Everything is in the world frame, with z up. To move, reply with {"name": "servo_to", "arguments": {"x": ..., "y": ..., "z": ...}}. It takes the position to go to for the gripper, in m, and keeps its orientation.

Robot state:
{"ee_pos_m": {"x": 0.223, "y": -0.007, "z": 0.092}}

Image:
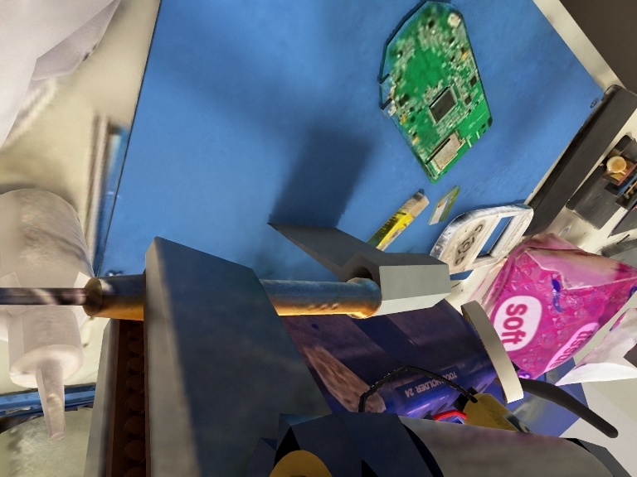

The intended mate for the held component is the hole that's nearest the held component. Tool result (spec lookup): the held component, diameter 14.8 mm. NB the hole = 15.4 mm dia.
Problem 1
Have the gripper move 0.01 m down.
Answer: {"name": "servo_to", "arguments": {"x": 0.223, "y": -0.007, "z": 0.082}}
